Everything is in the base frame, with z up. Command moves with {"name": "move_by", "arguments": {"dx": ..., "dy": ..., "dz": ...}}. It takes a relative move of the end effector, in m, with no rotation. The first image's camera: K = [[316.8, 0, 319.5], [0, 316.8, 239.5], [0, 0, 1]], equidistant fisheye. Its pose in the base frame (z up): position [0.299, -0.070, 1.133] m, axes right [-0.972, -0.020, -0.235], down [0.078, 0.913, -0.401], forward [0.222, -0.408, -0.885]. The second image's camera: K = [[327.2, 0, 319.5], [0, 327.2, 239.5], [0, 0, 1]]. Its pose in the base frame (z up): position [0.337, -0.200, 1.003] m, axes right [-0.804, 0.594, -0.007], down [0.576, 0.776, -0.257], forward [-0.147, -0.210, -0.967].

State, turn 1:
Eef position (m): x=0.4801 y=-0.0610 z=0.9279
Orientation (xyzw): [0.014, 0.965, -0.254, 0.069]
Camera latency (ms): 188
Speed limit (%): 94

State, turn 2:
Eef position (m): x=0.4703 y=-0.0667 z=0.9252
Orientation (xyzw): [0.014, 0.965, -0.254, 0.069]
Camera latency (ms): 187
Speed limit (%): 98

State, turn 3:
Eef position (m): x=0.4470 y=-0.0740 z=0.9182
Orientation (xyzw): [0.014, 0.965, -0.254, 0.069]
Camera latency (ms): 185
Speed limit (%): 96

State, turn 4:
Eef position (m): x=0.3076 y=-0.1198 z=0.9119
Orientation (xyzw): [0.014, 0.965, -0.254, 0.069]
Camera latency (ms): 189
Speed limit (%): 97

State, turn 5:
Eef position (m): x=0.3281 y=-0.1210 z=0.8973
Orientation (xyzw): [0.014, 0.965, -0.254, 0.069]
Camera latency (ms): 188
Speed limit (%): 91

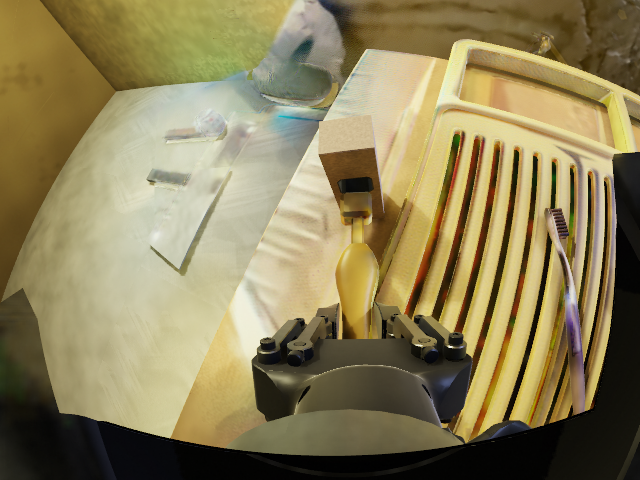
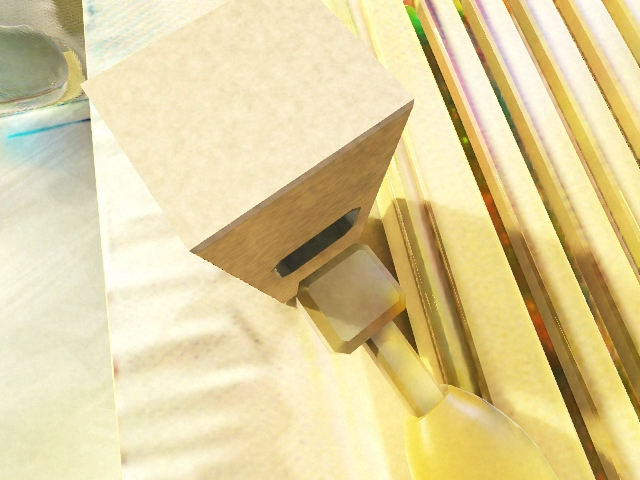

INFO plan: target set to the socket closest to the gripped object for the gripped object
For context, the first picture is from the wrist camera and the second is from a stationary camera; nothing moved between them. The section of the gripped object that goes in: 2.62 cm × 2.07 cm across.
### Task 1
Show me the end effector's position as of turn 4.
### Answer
x=0.3076 y=-0.1198 z=0.9119
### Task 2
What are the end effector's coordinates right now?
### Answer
x=0.3281 y=-0.1210 z=0.8973
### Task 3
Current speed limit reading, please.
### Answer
91%
